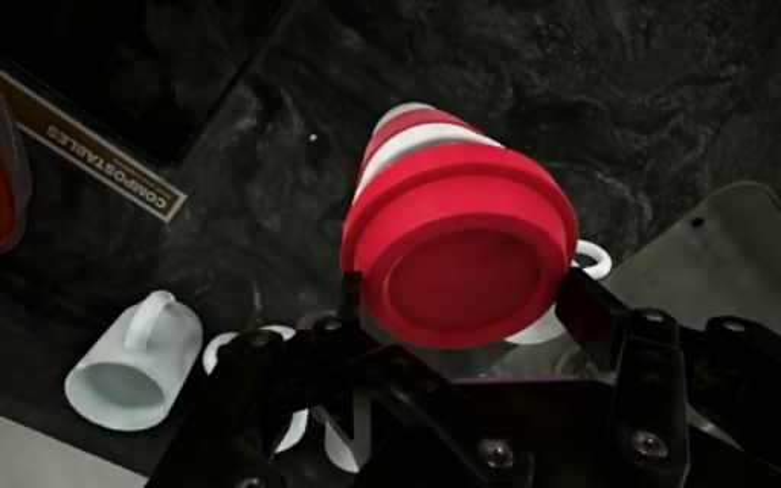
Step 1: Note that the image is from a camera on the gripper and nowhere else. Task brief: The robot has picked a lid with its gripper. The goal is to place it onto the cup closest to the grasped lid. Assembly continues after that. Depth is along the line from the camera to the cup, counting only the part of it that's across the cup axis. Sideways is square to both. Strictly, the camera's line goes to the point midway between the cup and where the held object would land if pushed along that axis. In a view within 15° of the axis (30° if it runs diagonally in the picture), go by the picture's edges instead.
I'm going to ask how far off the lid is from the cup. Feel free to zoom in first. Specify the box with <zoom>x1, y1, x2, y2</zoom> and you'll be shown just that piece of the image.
<zoom>240, 20, 640, 420</zoom>
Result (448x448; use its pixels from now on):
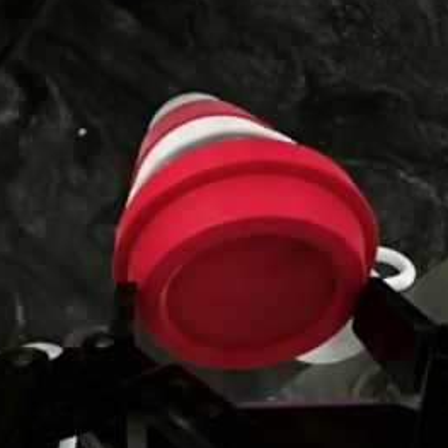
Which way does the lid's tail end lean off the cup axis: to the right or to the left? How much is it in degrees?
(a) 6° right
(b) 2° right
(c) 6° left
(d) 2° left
c
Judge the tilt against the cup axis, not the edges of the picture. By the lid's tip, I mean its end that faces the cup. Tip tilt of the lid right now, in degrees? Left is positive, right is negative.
-6°
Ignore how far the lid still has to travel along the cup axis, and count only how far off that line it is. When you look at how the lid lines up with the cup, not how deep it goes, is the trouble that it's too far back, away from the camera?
No
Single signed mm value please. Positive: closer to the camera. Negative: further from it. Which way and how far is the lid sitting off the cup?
2.0
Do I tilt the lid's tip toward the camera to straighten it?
No.
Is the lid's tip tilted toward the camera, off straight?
Yes.
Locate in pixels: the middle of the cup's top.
(230, 235)
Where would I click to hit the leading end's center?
(238, 248)
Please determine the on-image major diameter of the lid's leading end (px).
250 px
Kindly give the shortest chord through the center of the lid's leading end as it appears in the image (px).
185 px
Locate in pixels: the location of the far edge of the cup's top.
(262, 316)
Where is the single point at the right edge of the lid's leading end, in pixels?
(362, 209)
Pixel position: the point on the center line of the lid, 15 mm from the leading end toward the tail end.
(244, 275)
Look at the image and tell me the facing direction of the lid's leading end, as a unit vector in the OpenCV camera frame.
[-0.04, -0.66, 0.75]
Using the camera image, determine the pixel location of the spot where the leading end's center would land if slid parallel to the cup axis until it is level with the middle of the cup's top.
(231, 230)
